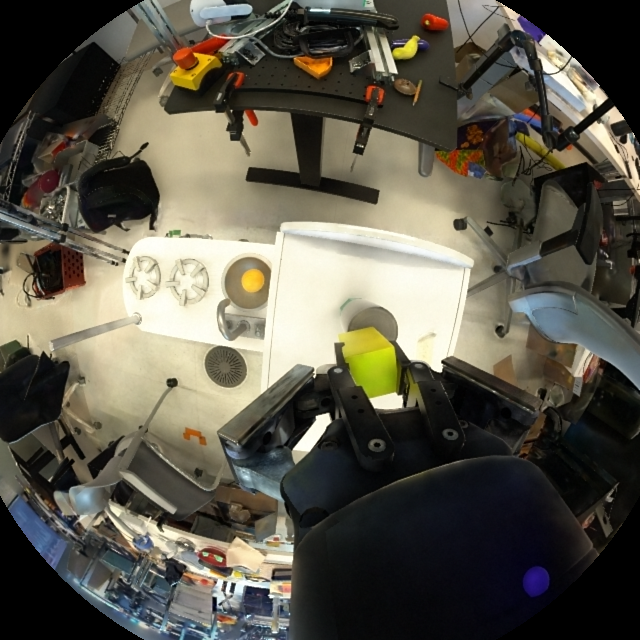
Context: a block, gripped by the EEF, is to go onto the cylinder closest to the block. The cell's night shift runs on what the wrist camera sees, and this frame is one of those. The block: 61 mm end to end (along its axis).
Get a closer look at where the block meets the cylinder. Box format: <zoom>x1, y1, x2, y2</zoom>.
<zoom>300, 270, 460, 430</zoom>
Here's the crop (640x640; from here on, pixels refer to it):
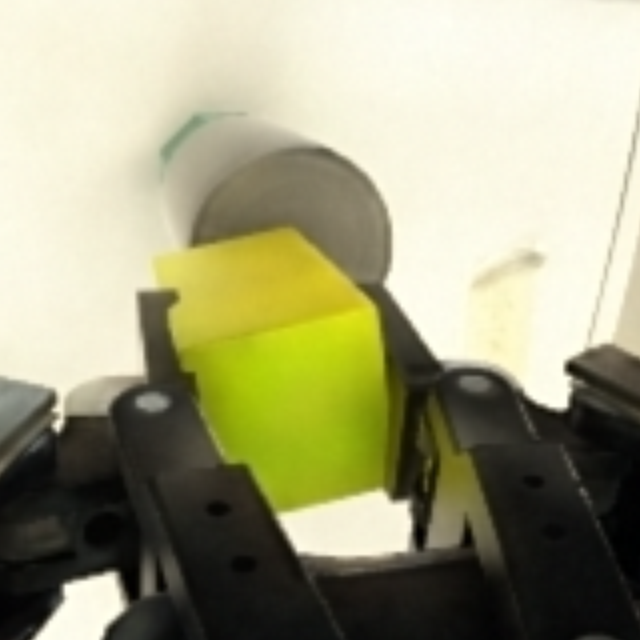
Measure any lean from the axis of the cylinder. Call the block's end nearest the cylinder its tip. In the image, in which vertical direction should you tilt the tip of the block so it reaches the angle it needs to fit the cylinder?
Up
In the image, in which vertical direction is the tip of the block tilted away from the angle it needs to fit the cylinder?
Down
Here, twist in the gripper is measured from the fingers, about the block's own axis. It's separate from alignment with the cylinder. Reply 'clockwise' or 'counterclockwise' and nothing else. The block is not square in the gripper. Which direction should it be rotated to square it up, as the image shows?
clockwise
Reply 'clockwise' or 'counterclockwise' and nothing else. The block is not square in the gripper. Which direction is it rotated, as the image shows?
counterclockwise
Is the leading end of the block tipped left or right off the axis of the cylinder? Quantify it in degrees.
Right, 1.4°
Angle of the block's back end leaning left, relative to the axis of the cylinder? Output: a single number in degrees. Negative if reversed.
1.4
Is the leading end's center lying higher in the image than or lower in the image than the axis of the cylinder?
Lower
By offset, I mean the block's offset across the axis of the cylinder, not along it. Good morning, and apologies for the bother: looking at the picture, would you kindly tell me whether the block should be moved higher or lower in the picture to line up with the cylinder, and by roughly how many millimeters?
Higher, by 10.9 mm
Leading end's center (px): [234, 310]
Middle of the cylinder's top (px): [295, 253]
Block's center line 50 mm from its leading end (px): [281, 397]
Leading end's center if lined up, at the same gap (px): [299, 258]
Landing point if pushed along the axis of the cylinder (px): [231, 305]
